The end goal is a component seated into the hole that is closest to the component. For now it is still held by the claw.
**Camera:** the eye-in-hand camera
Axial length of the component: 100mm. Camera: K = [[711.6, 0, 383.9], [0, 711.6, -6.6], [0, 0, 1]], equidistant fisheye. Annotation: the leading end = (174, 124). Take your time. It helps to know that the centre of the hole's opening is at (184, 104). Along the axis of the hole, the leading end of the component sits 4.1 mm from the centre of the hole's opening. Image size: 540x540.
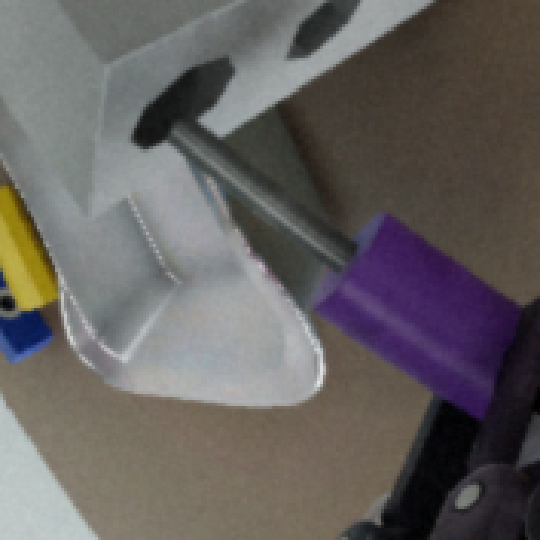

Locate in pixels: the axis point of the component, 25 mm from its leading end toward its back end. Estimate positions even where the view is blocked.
(293, 219)
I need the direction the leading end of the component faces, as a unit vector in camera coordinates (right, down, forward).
[-0.79, -0.61, 0.04]
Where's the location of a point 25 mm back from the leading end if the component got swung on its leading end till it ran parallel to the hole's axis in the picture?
(274, 238)
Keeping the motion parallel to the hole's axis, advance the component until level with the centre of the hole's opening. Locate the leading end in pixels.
(159, 106)
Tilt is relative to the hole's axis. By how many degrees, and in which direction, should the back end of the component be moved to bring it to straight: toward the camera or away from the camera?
11°, toward the camera
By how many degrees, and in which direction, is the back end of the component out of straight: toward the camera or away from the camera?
11°, away from the camera
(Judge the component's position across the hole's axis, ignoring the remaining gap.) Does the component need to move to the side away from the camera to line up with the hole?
Yes
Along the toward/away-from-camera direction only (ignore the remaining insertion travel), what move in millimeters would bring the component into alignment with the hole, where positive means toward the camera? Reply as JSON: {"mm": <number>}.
{"mm": -7}
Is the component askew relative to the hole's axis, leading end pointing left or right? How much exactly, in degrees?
10° left
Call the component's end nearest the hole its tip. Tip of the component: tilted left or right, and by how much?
Left by 10°
